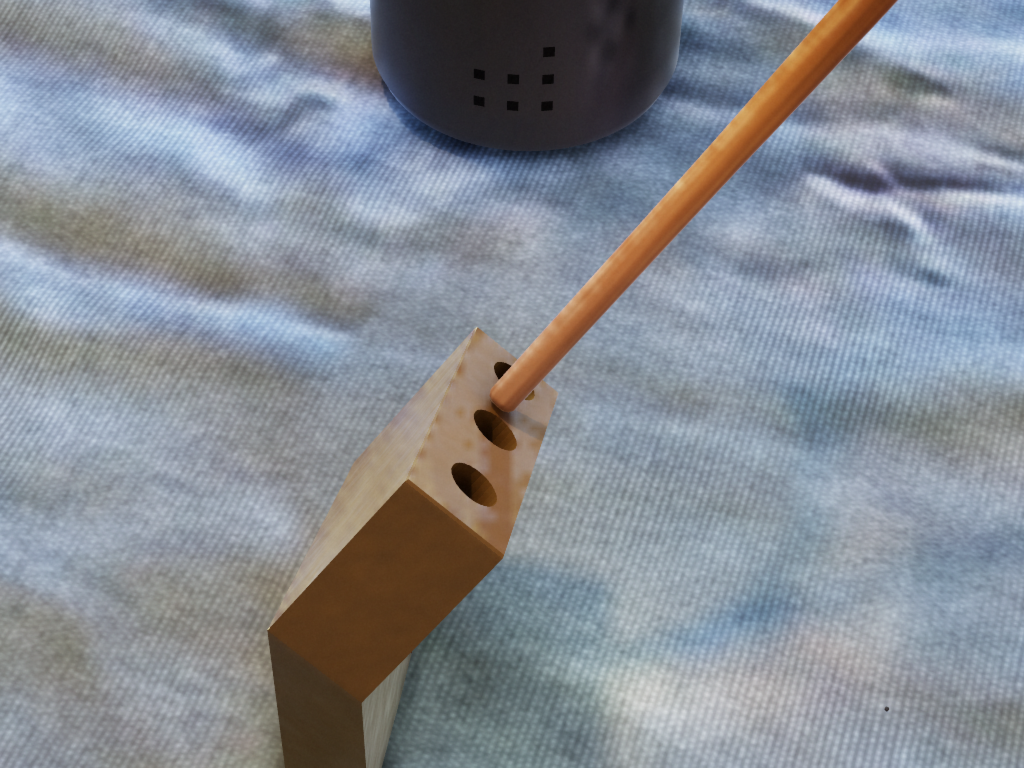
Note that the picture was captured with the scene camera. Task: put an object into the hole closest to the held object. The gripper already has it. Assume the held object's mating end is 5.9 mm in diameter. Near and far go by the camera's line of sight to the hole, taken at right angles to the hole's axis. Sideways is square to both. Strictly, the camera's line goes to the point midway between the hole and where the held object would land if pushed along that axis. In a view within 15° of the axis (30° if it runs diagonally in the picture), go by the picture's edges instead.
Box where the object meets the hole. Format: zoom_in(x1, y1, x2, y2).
zoom_in(390, 270, 590, 470)
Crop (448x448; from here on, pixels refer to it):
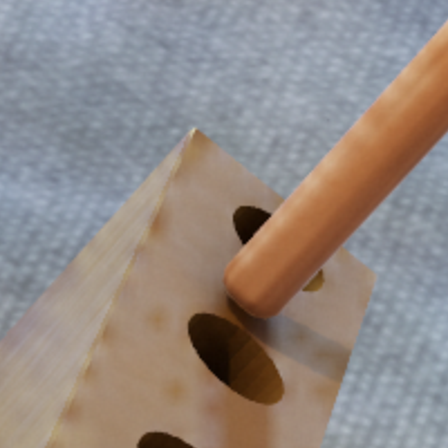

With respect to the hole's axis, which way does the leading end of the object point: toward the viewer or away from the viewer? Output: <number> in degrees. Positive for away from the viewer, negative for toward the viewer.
-16

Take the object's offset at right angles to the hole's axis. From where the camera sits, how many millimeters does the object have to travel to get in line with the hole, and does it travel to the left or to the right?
3 mm, to the right

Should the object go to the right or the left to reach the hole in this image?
The right

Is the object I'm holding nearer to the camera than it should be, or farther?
It's farther than it should be.

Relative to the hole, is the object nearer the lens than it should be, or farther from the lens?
Farther

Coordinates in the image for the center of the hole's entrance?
(236, 358)

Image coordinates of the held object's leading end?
(240, 302)

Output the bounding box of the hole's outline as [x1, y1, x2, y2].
[187, 312, 284, 405]

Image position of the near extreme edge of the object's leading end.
(236, 307)

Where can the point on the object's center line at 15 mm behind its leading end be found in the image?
(366, 165)

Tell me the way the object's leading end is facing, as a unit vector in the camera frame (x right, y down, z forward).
[-0.67, 0.73, 0.15]

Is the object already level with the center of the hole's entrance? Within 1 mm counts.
yes

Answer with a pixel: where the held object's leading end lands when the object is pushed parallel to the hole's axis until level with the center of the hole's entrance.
(235, 308)
